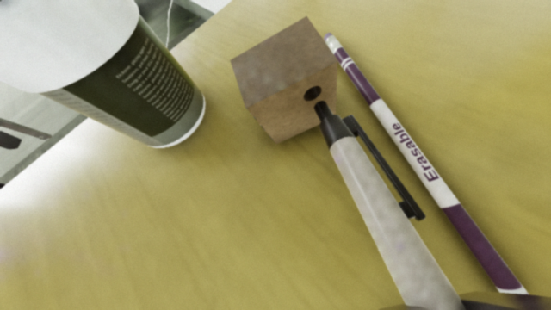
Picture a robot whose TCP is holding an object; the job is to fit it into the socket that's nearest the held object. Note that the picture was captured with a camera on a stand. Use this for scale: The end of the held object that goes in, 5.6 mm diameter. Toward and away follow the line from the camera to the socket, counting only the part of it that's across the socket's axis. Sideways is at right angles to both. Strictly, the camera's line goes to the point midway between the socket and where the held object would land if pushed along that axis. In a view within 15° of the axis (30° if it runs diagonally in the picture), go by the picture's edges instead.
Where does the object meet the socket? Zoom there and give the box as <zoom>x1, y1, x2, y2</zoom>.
<zoom>260, 60, 380, 180</zoom>
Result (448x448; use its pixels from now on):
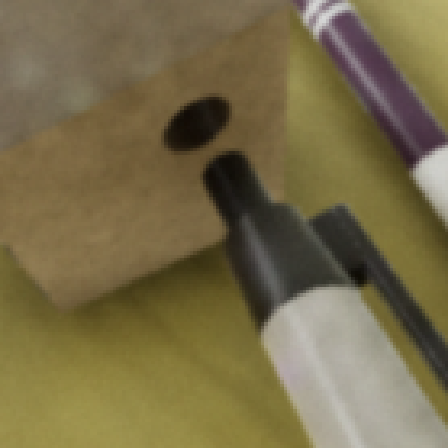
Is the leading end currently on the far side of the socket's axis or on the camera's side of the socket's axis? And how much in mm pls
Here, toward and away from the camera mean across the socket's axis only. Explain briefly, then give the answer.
Leading end at [224, 169], socket at [196, 125]
Gap along the axis ≈ 6.0 mm
Pushed straight in, it lands at [203, 132]
Its miss has a component of 8.9 px away from the camera
Scale that way ≈ 4.96 px/mm
Offset = 8.9 / 4.96 = 1.8 mm
So: Far side, 1.8 mm
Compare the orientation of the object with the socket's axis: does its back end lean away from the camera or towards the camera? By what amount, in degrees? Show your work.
If it were straight, the object would be seen about 59° from end-on
It's seen about 43° from end-on
Its back end leans 59 - 43 = 16° towards the camera, so its leading end points away from the camera
So: Towards, 16°
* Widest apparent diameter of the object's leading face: 51 px
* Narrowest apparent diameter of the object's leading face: 35 px
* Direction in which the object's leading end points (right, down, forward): [-0.18, -0.77, 0.61]
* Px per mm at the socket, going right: 9.1
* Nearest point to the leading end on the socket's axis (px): [217, 163]
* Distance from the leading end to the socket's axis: 1.8 mm
